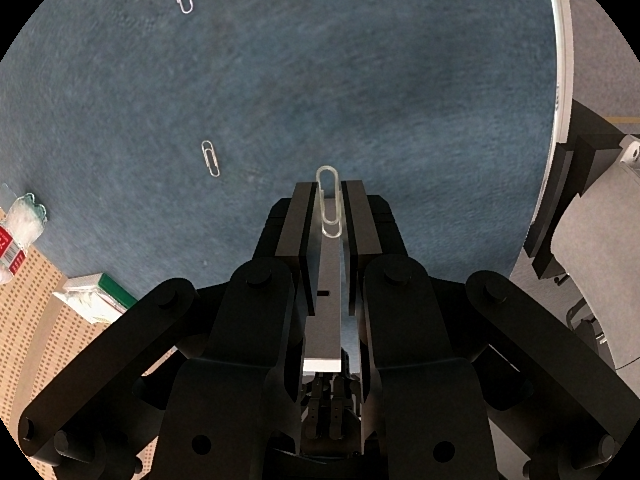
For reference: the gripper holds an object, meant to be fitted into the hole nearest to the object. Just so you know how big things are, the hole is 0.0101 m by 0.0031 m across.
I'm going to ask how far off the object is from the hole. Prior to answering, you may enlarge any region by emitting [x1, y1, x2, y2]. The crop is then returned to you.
[250, 170, 430, 350]
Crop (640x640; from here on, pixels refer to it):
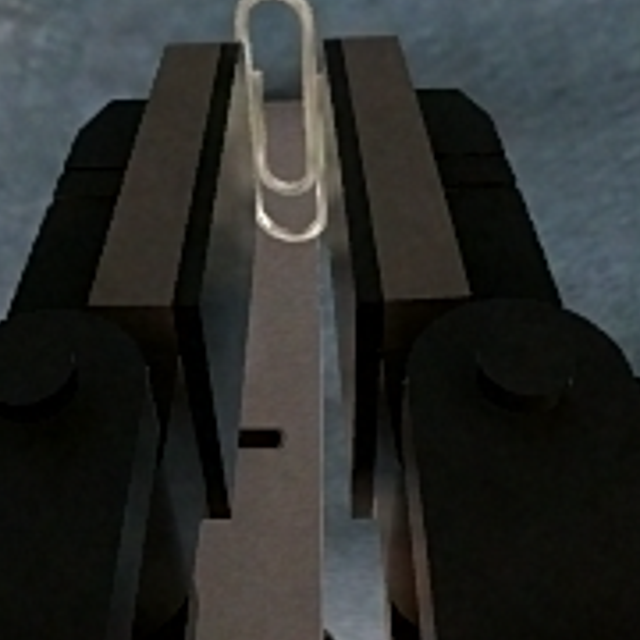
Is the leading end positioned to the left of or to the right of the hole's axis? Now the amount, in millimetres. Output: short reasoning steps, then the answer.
Leading end at (291, 239), hole at (244, 438)
Gap along the axis ≈ 39.5 mm
Pushed straight in, it lands at (299, 434)
Its miss has a component of 55.2 px to the right
Scale that way ≈ 7.16 px/mm
Offset = 55.2 / 7.16 = 7.7 mm
So: Right, 7.7 mm
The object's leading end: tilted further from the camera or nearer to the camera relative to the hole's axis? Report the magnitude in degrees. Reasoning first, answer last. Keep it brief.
Leading end at (291, 239)
20 mm back along its center line: (282, 70)
If it were straight, that would be at (284, 86)
The difference has a component of 18.0 px further from the camera
At about 6.44 px/mm, that's 18.0 / 6.44 = 2.8 mm
Its rear end leans asin(2.8 / 20) = 8° that way, so its leading end points nearer to the camera
So: Nearer, 8 deg
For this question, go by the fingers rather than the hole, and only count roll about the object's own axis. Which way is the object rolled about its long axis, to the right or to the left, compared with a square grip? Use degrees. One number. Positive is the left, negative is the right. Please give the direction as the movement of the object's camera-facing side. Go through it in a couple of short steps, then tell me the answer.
Across its leading end, its midline runs from (262, 236) to (320, 241)
Square in the fingers, that would run from (261, 240) to (321, 238)
So it's rolled about 11° to the left
So: 11
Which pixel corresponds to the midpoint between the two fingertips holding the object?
(287, 167)
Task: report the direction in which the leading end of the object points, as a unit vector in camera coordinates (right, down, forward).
[0.07, 0.78, 0.63]
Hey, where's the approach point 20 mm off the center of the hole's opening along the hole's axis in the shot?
(232, 354)
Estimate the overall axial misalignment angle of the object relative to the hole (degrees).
8 deg
